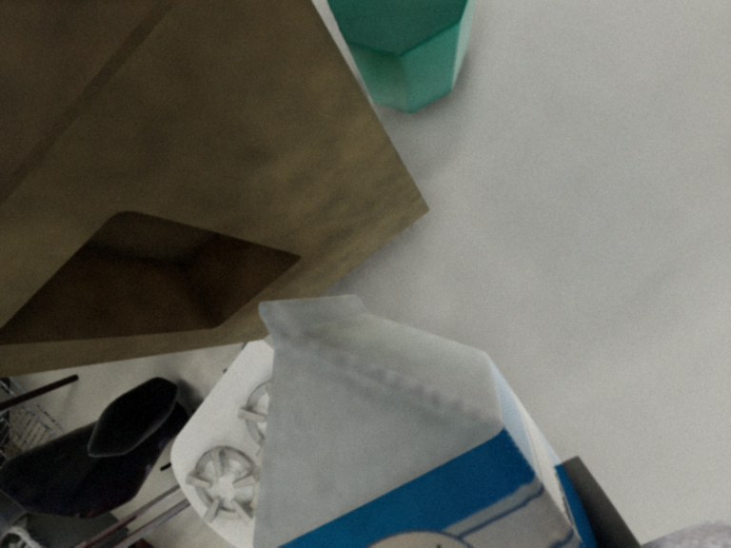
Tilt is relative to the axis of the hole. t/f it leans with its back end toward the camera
false
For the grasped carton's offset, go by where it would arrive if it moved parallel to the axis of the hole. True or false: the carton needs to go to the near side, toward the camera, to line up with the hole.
True
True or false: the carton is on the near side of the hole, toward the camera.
False
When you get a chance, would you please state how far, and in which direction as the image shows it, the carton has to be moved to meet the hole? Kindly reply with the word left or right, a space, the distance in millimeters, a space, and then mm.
left 21 mm
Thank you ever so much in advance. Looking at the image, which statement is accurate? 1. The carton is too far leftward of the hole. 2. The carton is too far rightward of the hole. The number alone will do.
2
